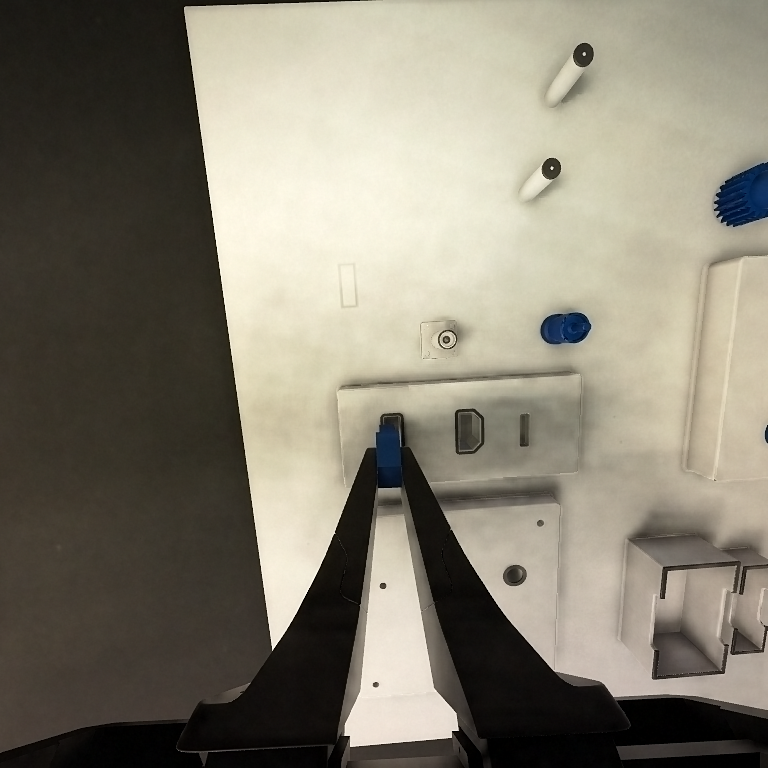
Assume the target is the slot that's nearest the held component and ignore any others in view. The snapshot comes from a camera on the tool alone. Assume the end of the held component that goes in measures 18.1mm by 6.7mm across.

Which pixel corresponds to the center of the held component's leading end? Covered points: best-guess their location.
(387, 442)

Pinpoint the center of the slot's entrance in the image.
(392, 436)

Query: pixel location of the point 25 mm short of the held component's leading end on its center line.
(389, 476)

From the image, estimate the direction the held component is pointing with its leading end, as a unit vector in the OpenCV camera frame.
[-0.03, -0.32, 0.95]

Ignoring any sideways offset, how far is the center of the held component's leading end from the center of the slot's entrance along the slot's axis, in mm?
5.2 mm

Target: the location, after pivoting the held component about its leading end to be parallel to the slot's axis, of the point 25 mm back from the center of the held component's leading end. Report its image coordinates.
(389, 465)

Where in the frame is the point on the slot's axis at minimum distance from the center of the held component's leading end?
(393, 440)

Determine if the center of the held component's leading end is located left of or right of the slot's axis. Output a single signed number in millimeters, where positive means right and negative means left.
-3.1

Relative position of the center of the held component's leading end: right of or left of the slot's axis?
Left

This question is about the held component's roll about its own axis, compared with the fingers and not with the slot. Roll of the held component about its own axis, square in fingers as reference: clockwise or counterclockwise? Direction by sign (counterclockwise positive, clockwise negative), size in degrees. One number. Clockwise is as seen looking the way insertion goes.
0

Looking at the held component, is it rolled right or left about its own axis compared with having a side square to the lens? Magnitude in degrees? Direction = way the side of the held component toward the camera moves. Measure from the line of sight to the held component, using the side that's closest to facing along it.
Right, 2°

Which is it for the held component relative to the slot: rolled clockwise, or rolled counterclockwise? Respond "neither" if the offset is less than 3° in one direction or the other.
neither

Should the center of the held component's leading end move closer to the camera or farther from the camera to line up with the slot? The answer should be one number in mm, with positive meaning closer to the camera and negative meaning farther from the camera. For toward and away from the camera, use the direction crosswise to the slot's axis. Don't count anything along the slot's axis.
0.3

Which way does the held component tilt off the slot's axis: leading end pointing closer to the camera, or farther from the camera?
Closer
